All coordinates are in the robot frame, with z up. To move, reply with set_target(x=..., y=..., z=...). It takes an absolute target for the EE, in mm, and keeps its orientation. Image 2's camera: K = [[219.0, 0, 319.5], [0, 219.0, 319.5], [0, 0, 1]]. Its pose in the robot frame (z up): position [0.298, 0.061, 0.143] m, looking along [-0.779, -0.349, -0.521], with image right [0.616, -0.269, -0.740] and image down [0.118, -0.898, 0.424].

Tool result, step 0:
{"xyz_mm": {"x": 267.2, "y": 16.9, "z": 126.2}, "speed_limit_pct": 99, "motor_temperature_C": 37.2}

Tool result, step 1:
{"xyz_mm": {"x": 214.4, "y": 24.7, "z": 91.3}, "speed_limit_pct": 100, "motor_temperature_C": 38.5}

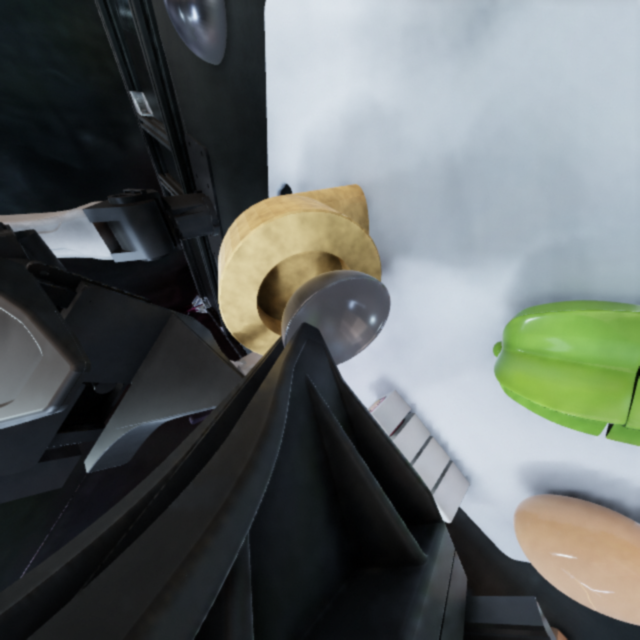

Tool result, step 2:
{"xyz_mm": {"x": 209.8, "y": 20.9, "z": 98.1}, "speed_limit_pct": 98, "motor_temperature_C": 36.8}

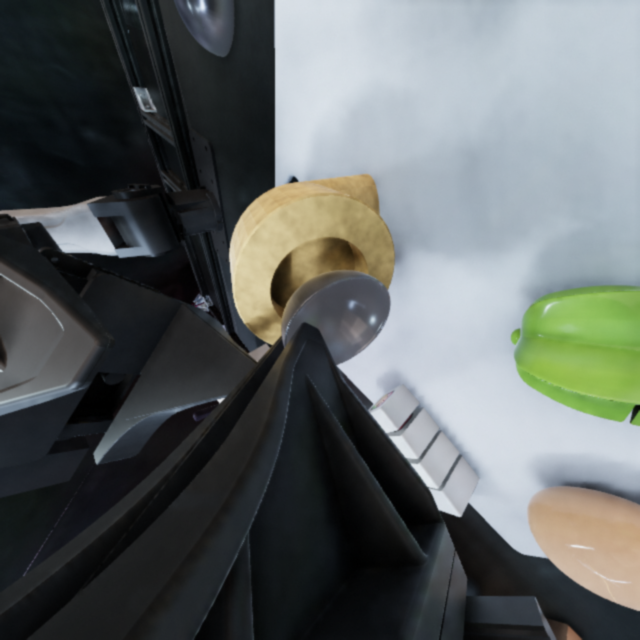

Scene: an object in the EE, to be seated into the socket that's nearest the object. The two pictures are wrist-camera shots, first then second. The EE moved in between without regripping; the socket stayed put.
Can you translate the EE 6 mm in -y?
set_target(x=209.8, y=14.9, z=98.1)
